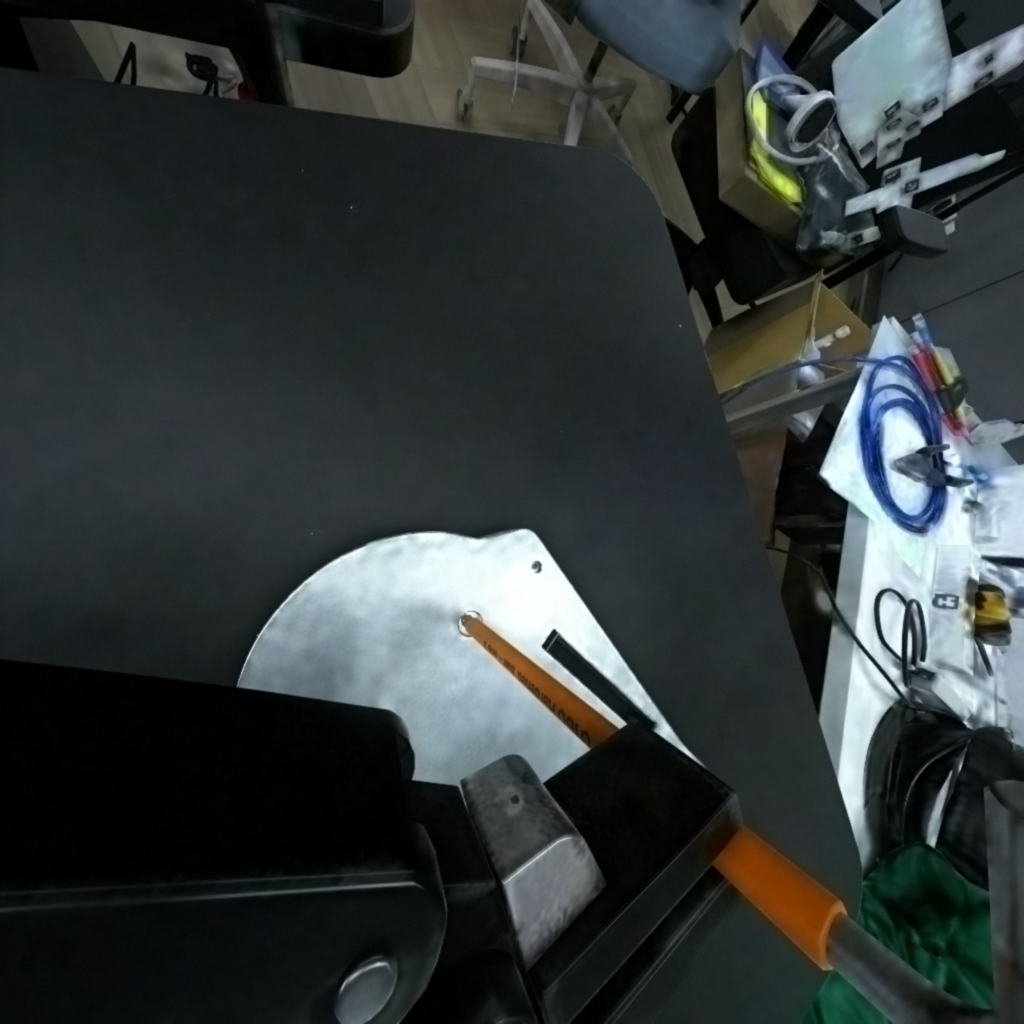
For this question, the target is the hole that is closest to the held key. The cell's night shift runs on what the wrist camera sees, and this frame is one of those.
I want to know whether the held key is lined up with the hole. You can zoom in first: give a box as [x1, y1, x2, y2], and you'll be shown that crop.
[410, 570, 510, 670]
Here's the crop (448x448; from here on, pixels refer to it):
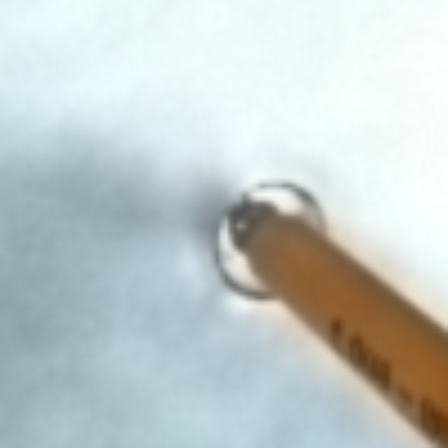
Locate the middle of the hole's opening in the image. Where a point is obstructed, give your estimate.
[271, 241]
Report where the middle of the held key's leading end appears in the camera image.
[245, 218]
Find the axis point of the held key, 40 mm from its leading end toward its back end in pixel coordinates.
[394, 346]
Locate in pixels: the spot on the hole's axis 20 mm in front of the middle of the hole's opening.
[322, 285]
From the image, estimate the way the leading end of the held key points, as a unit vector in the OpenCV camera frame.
[-0.46, 0.00, 0.89]
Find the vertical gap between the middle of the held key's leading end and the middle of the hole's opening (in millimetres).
0.6 mm
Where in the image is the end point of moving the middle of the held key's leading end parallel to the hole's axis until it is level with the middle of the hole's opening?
[243, 217]
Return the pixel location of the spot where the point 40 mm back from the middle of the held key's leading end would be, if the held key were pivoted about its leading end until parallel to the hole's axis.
[356, 314]
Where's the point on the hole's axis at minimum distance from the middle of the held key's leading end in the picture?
[272, 242]
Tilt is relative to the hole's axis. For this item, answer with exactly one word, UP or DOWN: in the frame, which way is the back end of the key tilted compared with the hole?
DOWN
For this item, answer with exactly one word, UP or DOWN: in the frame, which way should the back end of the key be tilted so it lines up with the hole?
UP
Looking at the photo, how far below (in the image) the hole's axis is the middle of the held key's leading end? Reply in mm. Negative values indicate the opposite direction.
-2.9
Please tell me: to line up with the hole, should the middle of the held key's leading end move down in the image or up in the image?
down
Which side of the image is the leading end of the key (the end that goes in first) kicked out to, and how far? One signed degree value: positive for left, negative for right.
5°
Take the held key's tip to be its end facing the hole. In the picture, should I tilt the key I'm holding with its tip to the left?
No
